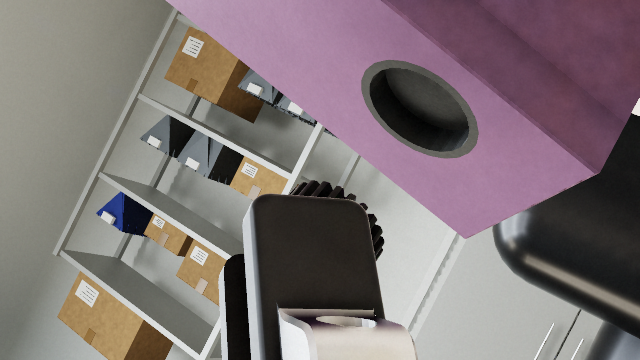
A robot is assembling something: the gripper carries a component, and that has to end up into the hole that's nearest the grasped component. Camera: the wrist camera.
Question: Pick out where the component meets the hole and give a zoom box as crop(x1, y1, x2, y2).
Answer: crop(200, 0, 510, 310)
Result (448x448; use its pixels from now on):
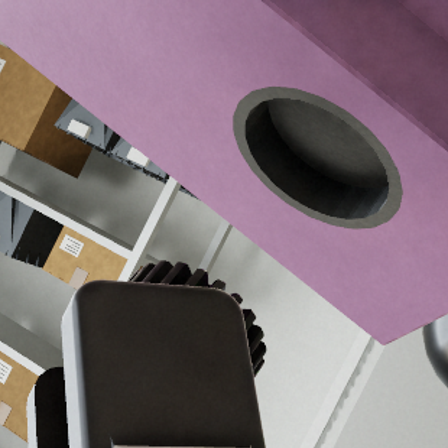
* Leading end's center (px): (197, 320)
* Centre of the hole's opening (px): (314, 161)
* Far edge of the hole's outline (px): (289, 196)
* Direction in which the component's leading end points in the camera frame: [0.50, -0.61, 0.62]
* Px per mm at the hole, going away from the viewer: 3.8

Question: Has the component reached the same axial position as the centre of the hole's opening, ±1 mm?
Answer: No
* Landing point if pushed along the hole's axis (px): (313, 160)

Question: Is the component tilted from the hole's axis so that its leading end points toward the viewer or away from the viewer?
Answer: Away

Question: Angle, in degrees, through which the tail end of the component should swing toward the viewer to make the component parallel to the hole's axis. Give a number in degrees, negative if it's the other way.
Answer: -13
